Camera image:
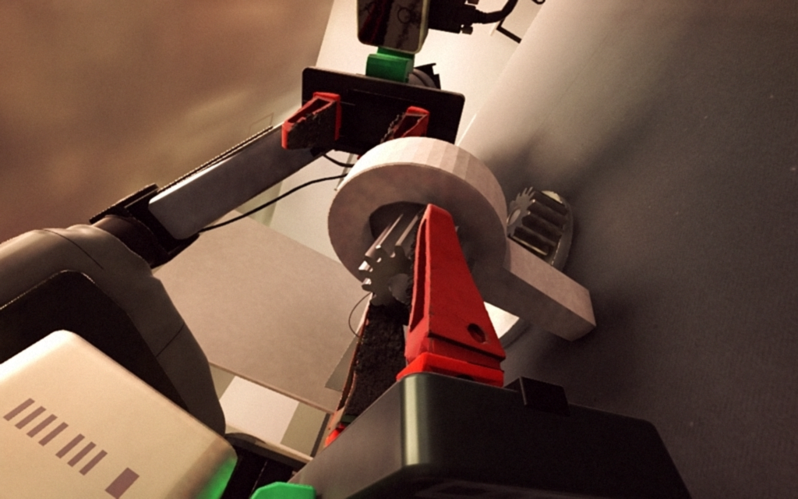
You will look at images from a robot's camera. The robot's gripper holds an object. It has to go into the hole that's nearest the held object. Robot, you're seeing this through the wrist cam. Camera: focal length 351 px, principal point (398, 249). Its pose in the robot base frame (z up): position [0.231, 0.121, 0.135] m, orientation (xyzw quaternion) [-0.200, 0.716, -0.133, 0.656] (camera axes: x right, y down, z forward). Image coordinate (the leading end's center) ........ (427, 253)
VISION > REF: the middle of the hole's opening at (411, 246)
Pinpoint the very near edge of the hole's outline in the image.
(423, 203)

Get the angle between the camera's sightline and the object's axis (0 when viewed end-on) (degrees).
40

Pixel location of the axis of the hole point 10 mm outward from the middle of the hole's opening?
(406, 260)

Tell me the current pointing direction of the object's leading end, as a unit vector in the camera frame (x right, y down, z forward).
[0.38, -0.56, 0.74]

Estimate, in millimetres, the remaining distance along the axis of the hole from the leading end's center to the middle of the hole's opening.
4 mm

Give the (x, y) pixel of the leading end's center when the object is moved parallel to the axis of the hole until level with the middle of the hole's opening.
(429, 247)

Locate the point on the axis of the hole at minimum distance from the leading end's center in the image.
(409, 251)

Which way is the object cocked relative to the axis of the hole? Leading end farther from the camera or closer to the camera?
Farther

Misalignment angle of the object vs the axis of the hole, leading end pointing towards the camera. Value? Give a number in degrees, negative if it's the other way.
-2

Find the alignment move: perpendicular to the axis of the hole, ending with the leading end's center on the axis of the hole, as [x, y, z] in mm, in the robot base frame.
[2.5, 3.1, 7.2]

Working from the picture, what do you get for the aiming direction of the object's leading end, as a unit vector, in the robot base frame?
[0.77, -0.61, -0.16]

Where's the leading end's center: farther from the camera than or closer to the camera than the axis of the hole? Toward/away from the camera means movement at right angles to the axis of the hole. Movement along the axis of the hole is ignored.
Closer

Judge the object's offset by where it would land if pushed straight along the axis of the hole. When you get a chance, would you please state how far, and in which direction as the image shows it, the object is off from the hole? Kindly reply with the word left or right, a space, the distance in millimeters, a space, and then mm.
right 8 mm

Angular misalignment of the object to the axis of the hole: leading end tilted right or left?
Right

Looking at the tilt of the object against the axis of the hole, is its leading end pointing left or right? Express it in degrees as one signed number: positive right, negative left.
+9
